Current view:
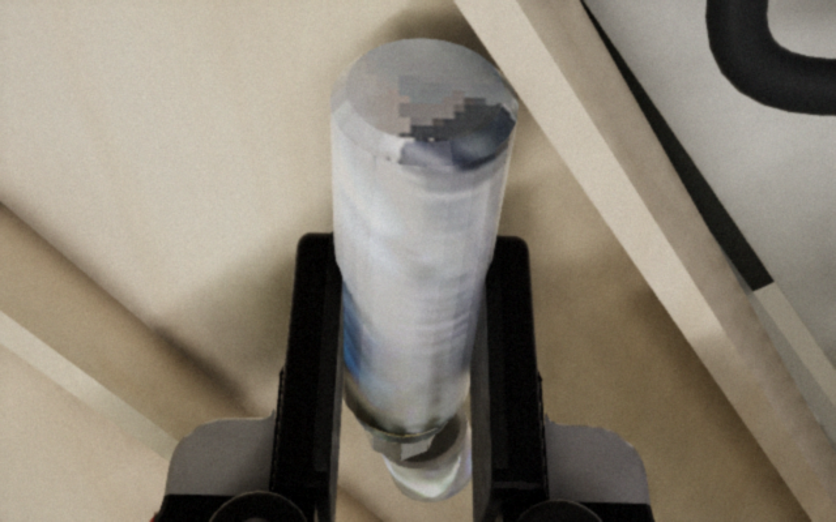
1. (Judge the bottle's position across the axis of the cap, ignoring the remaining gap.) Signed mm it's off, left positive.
4 mm

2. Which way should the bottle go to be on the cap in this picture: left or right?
right

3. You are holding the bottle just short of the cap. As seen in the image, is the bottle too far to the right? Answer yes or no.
No

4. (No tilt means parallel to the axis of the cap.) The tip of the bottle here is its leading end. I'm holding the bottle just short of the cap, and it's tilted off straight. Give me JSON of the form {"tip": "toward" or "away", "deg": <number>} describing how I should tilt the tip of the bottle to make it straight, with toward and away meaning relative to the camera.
{"tip": "toward", "deg": 8.8}

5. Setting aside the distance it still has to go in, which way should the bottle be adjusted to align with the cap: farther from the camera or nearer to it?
Farther

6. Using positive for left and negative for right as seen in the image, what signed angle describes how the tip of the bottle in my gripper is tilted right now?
12.3°
